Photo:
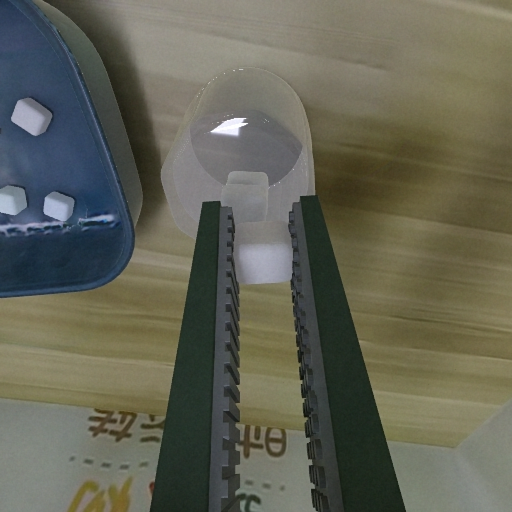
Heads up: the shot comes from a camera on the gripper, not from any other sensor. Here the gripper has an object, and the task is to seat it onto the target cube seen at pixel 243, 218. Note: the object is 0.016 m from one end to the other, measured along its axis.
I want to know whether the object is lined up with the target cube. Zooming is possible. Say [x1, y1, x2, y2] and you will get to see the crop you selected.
[150, 140, 310, 300]
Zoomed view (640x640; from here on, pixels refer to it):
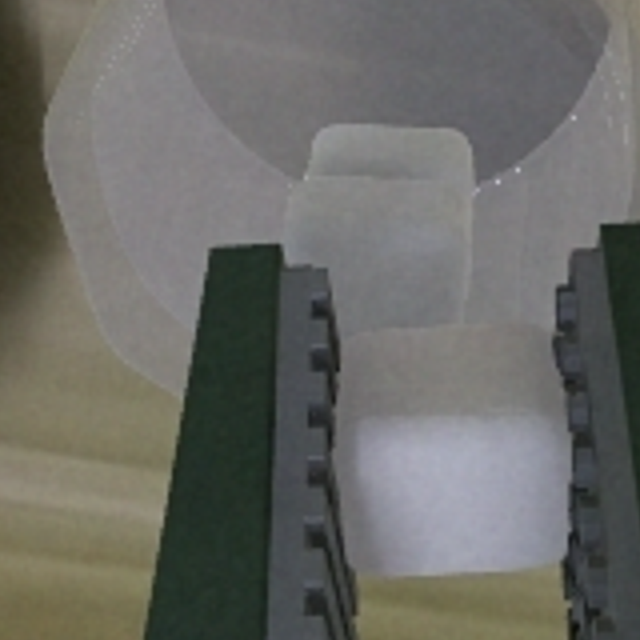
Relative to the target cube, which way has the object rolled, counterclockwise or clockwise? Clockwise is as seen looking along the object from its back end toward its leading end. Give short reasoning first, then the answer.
Across its leading end, its midline runs from [346, 395] to [551, 380]
Matched to the target cube, that would run from [346, 384] to [550, 391]
So it's rolled about 7° counterclockwise
=> counterclockwise
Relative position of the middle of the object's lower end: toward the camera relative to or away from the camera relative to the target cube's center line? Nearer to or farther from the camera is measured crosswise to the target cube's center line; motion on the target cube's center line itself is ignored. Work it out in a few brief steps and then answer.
Leading end at [448, 387], target cube at [372, 314]
Gap along the axis ≈ 15.9 mm
Pushed straight on, it lands at [448, 291]
Its miss has a component of 27.8 px toward the camera
Scale that way ≈ 10.28 px/mm
Offset = 27.8 / 10.28 = 2.7 mm
=> toward
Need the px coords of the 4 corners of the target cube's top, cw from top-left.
[285, 231], [463, 239], [453, 392], [288, 385]
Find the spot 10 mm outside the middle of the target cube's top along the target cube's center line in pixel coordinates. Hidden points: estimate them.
[366, 373]
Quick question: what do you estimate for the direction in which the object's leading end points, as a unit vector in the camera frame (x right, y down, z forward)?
[-0.01, -0.56, 0.83]
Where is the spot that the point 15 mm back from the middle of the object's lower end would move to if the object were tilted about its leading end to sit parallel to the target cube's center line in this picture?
[449, 505]
